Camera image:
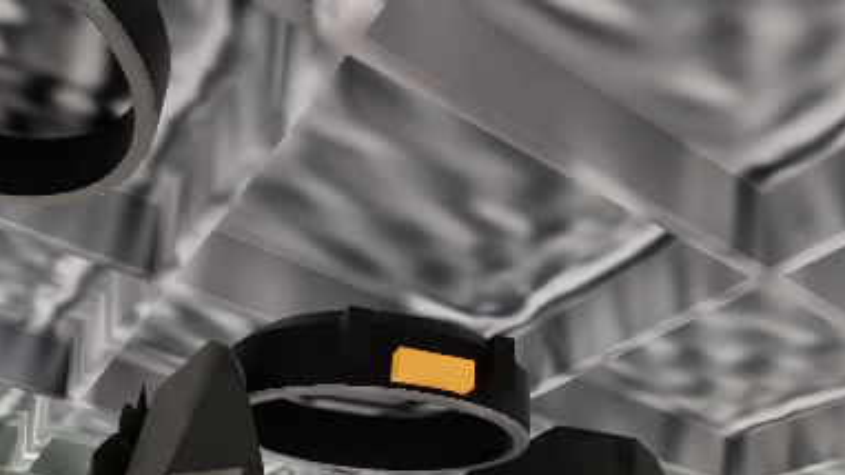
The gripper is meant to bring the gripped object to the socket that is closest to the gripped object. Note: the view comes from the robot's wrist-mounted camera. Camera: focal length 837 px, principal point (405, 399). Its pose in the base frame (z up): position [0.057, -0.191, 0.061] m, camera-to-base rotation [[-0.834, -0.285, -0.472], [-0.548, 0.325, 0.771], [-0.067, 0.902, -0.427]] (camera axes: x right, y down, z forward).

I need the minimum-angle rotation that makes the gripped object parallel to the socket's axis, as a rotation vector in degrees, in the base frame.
[6, 4, 0]
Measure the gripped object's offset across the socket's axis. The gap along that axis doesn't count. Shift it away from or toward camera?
Toward
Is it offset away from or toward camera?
Away
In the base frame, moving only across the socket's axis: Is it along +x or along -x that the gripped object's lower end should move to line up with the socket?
-x
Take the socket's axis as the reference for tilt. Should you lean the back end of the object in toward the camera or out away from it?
toward
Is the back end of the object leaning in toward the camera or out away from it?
away
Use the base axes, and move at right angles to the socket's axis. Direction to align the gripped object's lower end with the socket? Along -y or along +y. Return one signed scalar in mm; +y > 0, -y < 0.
-14.2
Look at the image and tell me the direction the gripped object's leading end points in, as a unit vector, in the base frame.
[0.07, -0.11, -0.99]
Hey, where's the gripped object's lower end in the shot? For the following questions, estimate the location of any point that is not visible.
(378, 364)
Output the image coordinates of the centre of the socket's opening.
(448, 278)
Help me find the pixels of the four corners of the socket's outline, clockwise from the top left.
(347, 52), (751, 276), (503, 402), (172, 281)
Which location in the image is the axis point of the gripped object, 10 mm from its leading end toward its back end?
(373, 425)
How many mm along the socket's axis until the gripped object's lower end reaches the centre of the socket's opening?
9.5 mm
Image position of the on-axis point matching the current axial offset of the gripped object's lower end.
(445, 334)
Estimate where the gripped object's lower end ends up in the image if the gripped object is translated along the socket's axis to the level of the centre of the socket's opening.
(383, 311)
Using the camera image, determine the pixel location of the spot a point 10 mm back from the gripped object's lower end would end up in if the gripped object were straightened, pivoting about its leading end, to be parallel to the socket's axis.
(373, 422)
